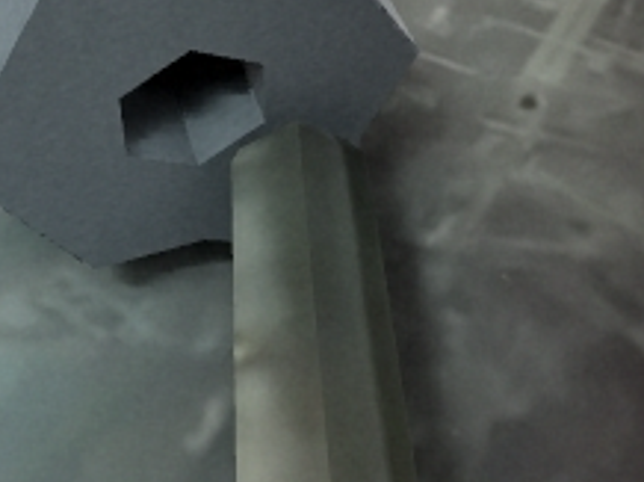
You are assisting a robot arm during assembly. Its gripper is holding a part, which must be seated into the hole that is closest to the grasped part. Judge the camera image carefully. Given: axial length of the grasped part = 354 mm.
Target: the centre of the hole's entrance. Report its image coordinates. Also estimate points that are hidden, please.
(194, 110)
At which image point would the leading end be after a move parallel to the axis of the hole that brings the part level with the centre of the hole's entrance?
(291, 155)
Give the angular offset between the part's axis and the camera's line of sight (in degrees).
43.4°
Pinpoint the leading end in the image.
(297, 172)
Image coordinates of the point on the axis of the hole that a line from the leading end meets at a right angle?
(200, 127)
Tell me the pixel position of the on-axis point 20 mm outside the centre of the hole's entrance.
(234, 225)
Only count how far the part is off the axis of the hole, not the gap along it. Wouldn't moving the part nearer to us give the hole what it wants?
Yes
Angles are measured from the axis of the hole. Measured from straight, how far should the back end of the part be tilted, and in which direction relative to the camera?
11.2°, away from the camera
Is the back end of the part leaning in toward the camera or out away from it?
toward
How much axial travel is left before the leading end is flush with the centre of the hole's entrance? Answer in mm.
3 mm
